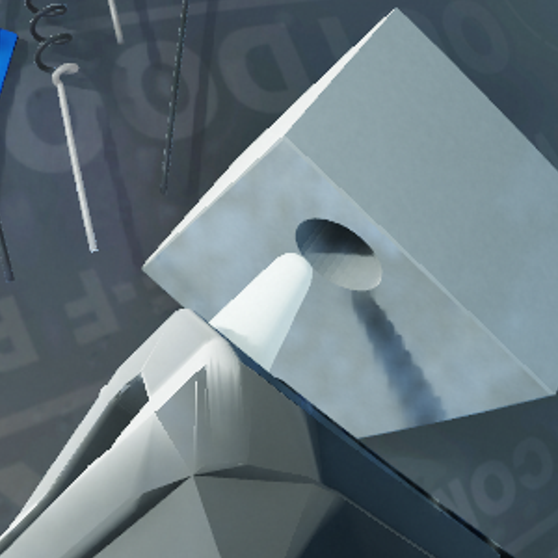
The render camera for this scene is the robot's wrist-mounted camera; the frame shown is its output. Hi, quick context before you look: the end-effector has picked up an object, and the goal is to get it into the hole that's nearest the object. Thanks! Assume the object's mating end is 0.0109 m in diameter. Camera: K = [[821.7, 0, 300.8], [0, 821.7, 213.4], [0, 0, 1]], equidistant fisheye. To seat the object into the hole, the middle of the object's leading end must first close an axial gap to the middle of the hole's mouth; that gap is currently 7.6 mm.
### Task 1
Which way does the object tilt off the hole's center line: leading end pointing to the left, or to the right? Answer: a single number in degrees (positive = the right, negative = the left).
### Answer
-1
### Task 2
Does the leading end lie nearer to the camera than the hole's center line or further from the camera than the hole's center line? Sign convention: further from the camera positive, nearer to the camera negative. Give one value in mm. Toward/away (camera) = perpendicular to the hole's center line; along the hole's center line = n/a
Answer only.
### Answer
-4.0
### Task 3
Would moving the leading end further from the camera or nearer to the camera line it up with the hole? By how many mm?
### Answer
4.0 mm further
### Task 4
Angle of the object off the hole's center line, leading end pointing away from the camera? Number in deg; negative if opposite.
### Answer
0
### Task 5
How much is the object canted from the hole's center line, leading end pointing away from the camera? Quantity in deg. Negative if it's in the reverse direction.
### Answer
0
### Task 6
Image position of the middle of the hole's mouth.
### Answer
(337, 255)
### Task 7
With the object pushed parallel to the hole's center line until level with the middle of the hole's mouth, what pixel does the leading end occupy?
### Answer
(324, 229)
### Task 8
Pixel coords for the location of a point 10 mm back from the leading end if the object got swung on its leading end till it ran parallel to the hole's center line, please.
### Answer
(266, 307)
